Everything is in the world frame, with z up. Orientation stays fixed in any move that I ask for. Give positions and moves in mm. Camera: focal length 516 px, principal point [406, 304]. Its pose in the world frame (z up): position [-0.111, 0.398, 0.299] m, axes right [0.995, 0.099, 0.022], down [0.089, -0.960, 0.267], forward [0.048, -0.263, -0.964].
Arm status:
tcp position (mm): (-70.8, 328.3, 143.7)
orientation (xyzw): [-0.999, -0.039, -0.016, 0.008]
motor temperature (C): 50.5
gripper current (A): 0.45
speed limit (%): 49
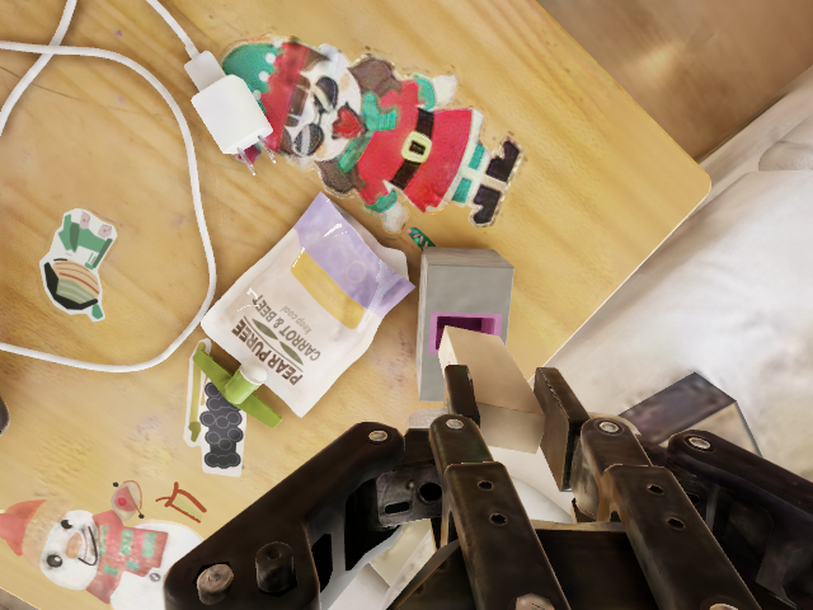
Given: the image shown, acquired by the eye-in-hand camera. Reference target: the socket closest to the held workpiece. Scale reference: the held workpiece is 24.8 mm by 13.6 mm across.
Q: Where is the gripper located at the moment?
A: (-70.8, 328.3, 143.7)

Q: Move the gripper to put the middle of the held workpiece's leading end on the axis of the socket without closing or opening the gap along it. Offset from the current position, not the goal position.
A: (3.4, -5.6, 0.0)
